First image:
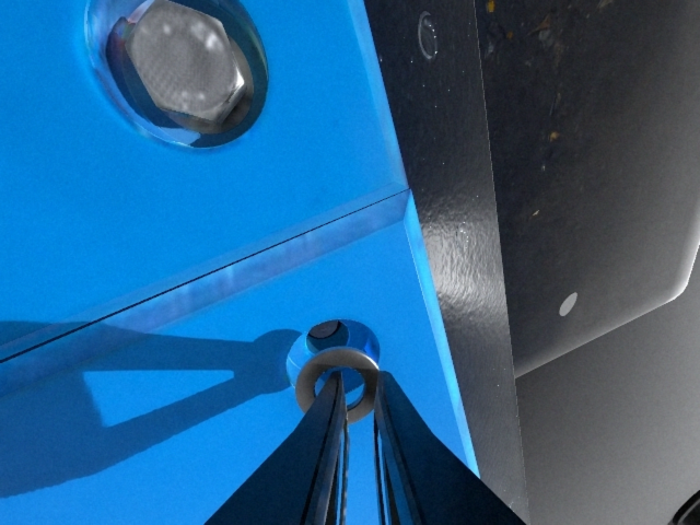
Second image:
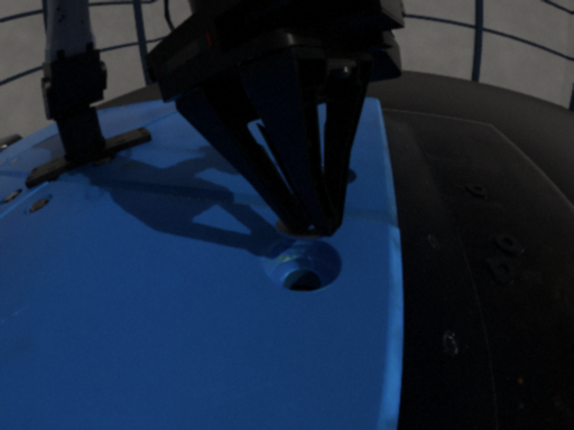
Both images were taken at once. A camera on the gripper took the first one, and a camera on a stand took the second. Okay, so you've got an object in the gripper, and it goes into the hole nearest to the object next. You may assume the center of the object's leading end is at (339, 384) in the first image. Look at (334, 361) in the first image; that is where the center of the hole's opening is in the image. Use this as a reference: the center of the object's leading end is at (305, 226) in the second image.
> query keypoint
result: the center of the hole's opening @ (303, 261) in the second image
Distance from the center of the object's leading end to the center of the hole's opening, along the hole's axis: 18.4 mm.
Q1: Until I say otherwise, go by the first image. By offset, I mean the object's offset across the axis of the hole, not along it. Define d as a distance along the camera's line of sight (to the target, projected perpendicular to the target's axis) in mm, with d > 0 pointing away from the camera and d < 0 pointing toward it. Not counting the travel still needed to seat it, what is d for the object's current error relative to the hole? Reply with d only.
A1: -5.9
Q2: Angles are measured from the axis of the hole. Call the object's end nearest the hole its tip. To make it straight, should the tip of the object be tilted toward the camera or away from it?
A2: The tip should be tilted 10° toward the camera.
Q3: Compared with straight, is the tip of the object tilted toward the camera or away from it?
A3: The tip is tilted 10° away from the camera.
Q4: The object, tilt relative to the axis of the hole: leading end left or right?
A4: right
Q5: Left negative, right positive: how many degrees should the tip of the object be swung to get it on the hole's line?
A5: -6°
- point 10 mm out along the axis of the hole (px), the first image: (340, 378)
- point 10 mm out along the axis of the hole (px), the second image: (303, 247)
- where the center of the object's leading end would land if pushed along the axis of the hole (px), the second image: (305, 254)
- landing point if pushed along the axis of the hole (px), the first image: (329, 351)
